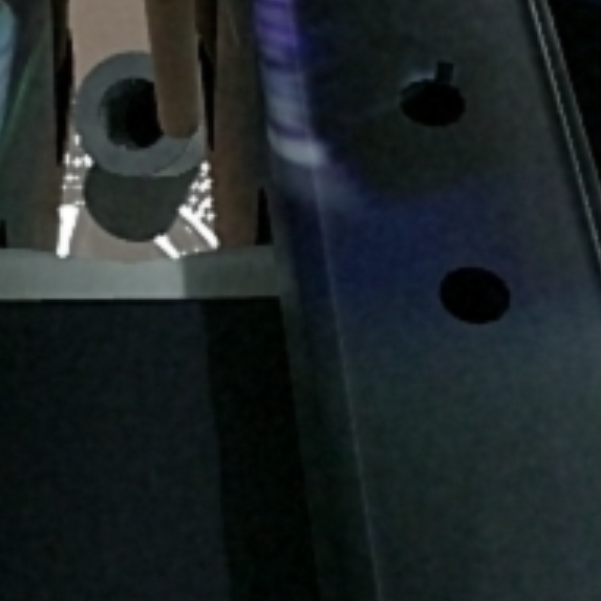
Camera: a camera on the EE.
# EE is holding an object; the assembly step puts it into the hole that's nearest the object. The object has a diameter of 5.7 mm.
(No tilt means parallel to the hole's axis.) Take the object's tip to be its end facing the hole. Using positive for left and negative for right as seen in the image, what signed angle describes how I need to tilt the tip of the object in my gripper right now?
-5°
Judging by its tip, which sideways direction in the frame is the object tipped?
Left
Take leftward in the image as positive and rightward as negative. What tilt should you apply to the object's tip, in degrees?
-5°
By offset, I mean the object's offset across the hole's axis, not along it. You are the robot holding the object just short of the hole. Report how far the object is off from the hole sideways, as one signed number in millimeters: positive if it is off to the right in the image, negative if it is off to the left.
+9.8 mm
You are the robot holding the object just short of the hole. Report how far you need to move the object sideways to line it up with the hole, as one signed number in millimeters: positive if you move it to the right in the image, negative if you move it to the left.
-9.8 mm
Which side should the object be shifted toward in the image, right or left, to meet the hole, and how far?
Left, 9.8 mm
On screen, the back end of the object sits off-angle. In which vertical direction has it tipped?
Up
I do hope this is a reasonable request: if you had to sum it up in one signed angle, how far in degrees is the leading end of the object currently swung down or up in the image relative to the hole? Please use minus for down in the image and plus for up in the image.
-7°
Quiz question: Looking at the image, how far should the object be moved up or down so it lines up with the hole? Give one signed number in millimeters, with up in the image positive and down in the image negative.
+1.5 mm
